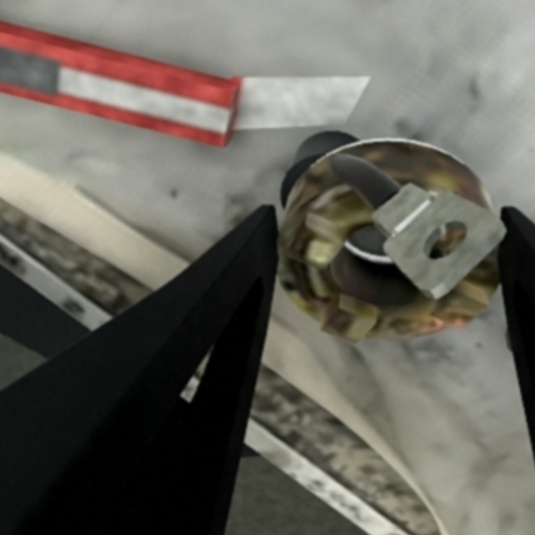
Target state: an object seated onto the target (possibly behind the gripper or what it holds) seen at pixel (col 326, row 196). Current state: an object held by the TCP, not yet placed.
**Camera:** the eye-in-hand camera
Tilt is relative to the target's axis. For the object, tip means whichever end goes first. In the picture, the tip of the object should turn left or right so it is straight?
right

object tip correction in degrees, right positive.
2

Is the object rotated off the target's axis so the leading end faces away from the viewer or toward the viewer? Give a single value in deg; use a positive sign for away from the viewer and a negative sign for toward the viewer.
-13

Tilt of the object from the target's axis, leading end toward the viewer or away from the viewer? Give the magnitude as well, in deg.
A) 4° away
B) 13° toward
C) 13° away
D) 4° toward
B

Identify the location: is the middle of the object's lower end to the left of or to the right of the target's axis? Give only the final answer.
right

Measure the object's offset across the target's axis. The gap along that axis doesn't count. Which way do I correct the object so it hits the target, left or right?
left

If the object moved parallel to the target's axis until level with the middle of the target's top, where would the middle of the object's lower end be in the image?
(388, 202)
